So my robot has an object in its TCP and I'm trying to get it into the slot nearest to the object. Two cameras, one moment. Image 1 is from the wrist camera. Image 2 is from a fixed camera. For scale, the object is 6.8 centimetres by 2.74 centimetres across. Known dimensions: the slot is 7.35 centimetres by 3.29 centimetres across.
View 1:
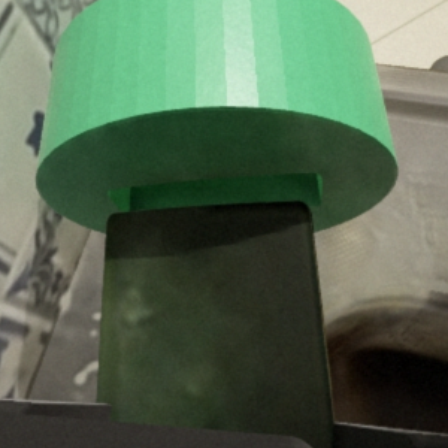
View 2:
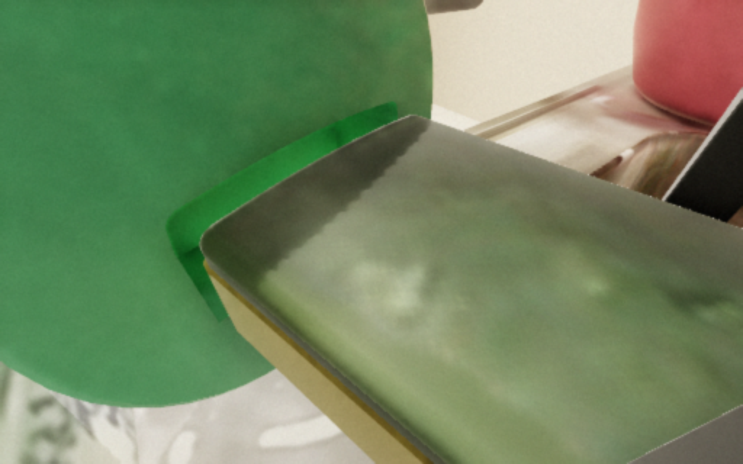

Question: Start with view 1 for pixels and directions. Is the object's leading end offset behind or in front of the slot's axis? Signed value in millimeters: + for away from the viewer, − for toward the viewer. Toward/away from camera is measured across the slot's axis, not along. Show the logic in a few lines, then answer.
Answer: View 1: leading end at x=209, y=212, slot at x=216, y=197
View 2: leading end at x=332, y=196, slot at x=321, y=191
Let g be the gap along the axis, d the offset away from view 1's camera, and s the offset to the right in view 1
s ≈ -2.5 mm
In view 1 it looks 5.2 mm out along the axis: 0.93 g + 0.36 d = 5.2
In view 2 it looks -0.2 mm across the axis (down is positive): 0.8 d - 0.6 s = -0.2
Solving: g = 6.4 mm, d = -2.1 mm
Answer: -2.1

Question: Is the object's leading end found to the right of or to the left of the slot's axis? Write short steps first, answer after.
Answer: Leading end at x=209, y=212, slot at x=216, y=197
Gap along the axis ≈ 6.4 mm
Pushed straight in, it lands at x=208, y=195
Its miss has a component of 7.0 px to the left
Scale that way ≈ 2.85 px/mm
Offset = 7.0 / 2.85 = 2.5 mm
Answer: Left

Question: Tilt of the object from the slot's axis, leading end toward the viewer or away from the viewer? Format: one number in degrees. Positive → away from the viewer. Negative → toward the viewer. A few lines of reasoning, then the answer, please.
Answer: If it were straight, the object would be seen about 70° from end-on
It's seen about 75° from end-on
Its back end leans 75 - 70 = 5° away from the viewer, so its leading end points toward the viewer
Answer: -5

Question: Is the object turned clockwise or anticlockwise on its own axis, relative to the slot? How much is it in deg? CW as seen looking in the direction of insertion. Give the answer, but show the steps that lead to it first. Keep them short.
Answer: Across its leading end, its midline runs from x=116, y=218 to x=306, y=206
Matched to the slot, that would run from x=116, y=219 to x=306, y=206
So it's rolled about 1° clockwise
Answer: Clockwise, 1°

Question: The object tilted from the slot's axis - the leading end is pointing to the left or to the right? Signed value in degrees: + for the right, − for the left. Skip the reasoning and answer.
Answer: 0

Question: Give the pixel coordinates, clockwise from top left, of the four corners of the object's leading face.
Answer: x=104, y=208, x=307, y=194, x=306, y=216, x=127, y=227

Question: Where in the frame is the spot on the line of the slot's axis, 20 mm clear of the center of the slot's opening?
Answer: x=217, y=253

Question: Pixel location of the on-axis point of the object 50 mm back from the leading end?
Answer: x=214, y=375

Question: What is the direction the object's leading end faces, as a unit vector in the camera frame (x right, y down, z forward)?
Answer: [-0.02, -0.90, 0.44]

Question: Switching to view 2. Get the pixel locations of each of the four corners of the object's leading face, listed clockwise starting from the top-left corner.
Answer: x=183, y=224, x=410, y=105, x=399, y=183, x=229, y=316

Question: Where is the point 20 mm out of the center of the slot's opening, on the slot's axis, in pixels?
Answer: x=381, y=220

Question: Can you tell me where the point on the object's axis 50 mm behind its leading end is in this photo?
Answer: x=536, y=308

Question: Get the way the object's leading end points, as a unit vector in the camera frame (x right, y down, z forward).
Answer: [-0.79, -0.45, 0.41]

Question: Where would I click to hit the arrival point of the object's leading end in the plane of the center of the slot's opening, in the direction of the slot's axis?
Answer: x=314, y=187
